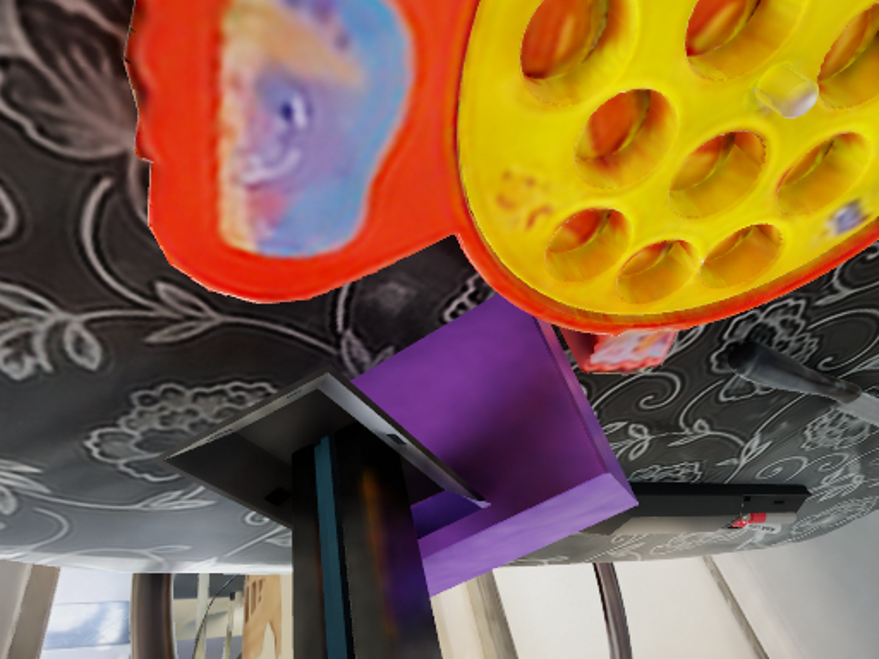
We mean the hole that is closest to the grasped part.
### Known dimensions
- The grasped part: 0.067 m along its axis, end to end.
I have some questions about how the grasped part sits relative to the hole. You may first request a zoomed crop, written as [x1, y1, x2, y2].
[40, 139, 560, 659]
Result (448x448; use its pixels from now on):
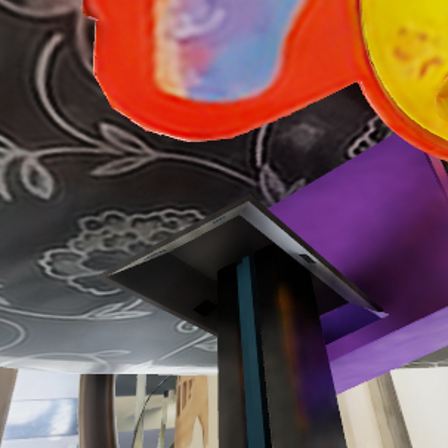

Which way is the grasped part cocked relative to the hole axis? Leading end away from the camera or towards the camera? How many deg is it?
Away, 1°
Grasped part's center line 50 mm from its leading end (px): [219, 255]
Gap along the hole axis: 1.6 mm
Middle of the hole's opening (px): [327, 329]
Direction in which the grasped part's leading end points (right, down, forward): [0.46, 0.56, 0.69]

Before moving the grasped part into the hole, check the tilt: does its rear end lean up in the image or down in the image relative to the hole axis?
Up

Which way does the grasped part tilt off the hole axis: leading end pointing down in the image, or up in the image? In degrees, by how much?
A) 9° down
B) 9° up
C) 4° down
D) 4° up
C
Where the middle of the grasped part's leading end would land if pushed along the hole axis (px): [325, 325]

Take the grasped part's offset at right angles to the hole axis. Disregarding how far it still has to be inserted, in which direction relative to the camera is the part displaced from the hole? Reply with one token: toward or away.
away

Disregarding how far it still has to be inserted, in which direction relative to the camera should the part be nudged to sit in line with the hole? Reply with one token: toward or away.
toward
